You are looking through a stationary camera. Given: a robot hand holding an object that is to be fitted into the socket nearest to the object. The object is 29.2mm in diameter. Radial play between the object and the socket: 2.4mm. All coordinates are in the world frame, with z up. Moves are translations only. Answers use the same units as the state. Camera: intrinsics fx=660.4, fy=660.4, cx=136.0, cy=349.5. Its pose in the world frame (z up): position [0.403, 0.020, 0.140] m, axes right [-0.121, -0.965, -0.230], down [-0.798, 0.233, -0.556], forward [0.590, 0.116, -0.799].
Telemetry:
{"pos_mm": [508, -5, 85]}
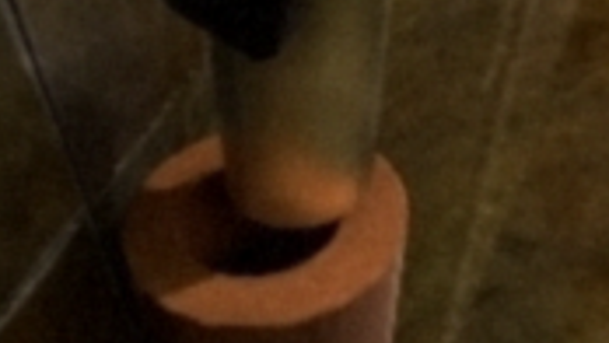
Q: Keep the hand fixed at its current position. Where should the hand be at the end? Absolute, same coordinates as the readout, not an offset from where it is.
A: [508, -5, 85]
